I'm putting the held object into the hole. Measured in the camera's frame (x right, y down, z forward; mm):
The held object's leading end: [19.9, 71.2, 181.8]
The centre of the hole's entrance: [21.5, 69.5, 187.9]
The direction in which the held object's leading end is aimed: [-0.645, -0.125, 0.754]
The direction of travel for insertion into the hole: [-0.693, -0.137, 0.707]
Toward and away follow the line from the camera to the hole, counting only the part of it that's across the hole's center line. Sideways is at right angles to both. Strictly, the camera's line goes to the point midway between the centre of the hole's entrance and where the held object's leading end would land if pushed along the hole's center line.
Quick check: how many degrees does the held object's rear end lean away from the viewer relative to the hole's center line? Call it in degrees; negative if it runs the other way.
-3.7
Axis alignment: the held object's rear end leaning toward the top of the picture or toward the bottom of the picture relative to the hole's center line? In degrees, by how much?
Down, 1.4 degrees
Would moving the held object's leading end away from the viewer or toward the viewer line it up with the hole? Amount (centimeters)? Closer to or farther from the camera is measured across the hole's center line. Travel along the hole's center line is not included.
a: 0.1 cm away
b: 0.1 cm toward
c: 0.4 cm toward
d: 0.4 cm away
d
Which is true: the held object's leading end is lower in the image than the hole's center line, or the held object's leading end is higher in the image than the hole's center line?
Lower
